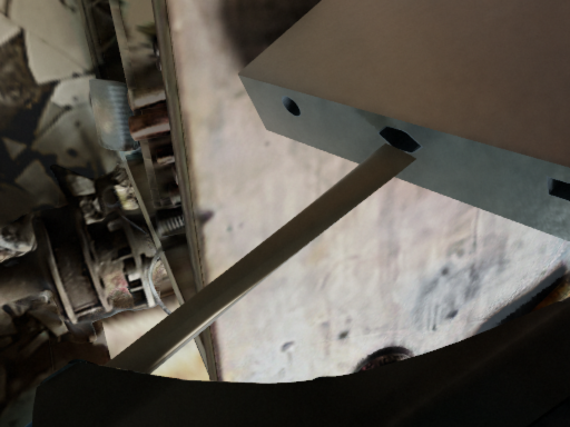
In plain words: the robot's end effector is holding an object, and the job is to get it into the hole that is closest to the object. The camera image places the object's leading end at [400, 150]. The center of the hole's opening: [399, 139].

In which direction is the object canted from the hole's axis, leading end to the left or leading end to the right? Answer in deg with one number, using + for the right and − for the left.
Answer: 7

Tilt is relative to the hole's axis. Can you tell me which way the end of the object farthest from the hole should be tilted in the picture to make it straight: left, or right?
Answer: Right

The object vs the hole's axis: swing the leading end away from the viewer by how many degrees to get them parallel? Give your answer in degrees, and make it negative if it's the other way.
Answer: 4

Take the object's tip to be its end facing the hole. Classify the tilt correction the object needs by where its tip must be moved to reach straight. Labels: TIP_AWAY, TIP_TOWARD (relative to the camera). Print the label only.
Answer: TIP_AWAY

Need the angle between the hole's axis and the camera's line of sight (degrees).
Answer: 59°

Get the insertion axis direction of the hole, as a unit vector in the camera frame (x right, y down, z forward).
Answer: [0.67, -0.68, 0.30]

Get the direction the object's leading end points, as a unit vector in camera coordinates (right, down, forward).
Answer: [0.77, -0.60, 0.22]

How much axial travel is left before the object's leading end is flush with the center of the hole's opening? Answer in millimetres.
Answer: 2.3 mm

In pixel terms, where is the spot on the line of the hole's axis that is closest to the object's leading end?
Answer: [394, 144]

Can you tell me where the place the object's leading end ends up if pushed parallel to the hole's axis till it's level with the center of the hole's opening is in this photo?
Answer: [405, 145]

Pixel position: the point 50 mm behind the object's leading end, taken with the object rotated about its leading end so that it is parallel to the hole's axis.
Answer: [285, 273]
